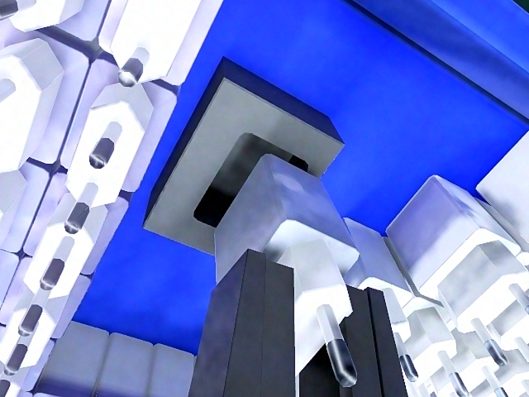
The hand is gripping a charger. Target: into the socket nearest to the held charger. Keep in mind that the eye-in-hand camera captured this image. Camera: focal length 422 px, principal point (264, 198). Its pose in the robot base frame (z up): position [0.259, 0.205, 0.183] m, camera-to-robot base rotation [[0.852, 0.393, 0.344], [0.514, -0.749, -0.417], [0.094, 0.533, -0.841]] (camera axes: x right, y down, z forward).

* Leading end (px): (267, 208)
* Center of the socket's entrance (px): (249, 191)
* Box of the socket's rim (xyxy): [190, 129, 311, 244]
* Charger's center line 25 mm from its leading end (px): (277, 249)
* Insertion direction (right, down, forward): [-0.09, -0.53, 0.84]
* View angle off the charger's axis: 31°
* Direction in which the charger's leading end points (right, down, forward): [-0.12, -0.48, 0.87]
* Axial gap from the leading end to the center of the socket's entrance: 9.8 mm
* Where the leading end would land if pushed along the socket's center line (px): (264, 193)
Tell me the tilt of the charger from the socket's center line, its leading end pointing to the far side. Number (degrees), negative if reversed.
3
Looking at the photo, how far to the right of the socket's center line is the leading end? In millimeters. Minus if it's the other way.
5.4
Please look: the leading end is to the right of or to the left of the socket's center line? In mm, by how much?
5.4 mm right
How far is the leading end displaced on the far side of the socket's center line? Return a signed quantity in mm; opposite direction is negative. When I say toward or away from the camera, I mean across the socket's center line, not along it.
2.0
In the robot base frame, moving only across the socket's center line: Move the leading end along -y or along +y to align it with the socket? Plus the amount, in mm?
1.8 mm -y
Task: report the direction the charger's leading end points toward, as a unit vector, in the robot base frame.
[0.00, -0.06, -1.00]
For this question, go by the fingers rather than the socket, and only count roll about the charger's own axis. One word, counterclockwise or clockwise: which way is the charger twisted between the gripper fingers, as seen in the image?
clockwise
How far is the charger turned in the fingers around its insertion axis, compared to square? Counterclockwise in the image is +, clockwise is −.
-5°
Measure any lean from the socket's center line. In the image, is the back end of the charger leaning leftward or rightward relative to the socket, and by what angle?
Rightward, 2°
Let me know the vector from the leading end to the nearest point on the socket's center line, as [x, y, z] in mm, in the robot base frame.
[-5.4, -1.8, 0.0]
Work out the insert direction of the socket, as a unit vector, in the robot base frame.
[0.00, 0.00, -1.00]
